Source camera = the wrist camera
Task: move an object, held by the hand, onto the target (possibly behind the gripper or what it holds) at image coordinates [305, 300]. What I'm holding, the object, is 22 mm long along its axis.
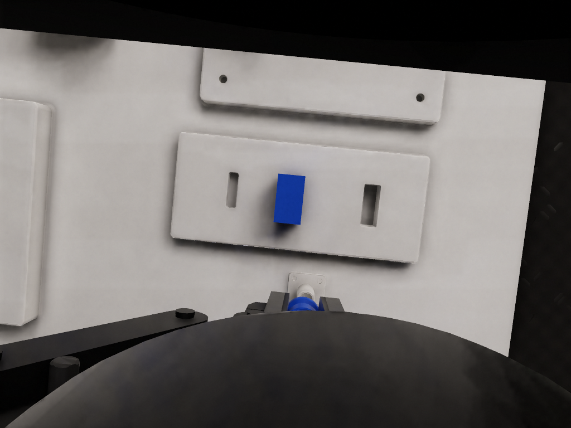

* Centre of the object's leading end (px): (302, 314)
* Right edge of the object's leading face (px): (320, 314)
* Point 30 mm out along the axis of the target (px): (306, 319)
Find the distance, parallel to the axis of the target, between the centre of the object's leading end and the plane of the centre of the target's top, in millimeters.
Hard to tell from nearly end-on: roughly 14 to 36 mm. A side view would settle it.
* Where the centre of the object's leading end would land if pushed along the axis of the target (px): (302, 293)
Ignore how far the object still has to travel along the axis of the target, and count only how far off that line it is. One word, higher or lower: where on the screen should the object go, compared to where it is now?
lower
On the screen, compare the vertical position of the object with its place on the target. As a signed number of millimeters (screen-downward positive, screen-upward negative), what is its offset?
-2.8 mm
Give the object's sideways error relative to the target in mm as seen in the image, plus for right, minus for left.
-1.6 mm
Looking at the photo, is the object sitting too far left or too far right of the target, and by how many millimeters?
Too far left, 1.6 mm
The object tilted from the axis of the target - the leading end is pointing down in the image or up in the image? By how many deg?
Can't tell exactly from this view: somewhere between 5.0° up and 27.0° down. A closer look or another angle would help.
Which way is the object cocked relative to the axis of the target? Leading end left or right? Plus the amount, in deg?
Hard to tell from this view: somewhere between 14.0° left and 18.0° right. I'd look again from closer, or from another side.
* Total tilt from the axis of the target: 0.6°
